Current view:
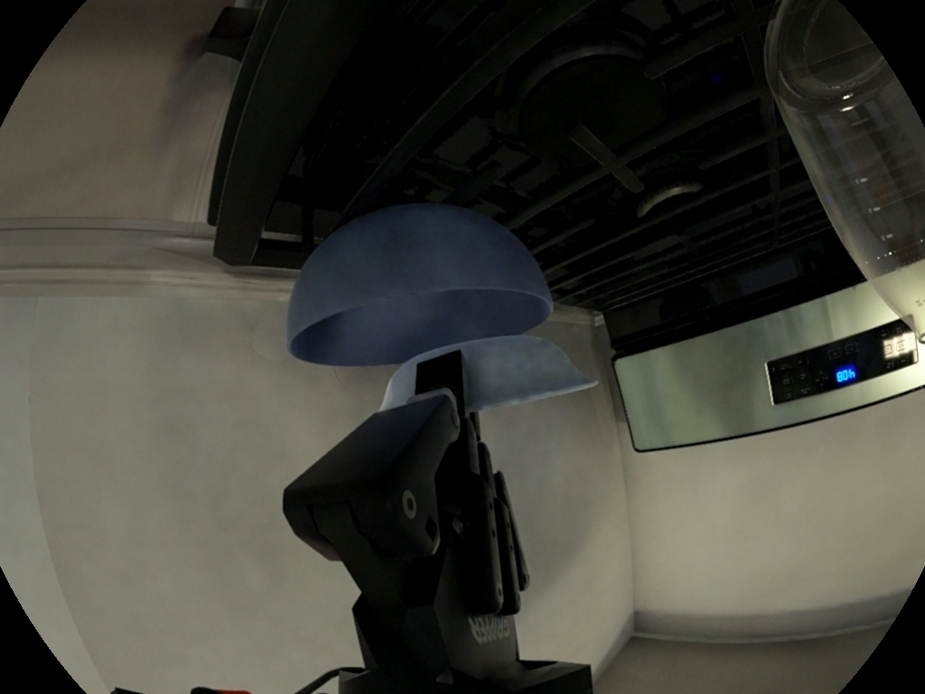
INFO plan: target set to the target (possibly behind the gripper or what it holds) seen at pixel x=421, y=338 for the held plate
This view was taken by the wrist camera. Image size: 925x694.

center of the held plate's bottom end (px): (472, 349)
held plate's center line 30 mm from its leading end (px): (481, 398)
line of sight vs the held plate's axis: 82 degrees
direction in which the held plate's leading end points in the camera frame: [-0.17, -0.97, 0.15]
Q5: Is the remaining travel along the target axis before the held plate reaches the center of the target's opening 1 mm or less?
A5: no
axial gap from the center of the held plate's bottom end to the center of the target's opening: 14 mm
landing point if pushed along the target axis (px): (468, 326)
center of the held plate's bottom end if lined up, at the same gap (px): (424, 359)
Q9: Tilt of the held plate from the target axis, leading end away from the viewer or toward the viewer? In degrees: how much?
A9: toward, 2 degrees
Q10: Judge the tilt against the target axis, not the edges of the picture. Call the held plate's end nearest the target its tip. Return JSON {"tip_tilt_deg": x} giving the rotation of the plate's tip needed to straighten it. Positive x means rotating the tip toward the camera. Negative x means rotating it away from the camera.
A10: {"tip_tilt_deg": -2}
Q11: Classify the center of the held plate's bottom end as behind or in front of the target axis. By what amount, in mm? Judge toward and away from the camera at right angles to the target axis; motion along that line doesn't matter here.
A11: Hard to tell from this view: probably between 18 mm in front and 6 mm in front. I'd look again from closer, or from another side.
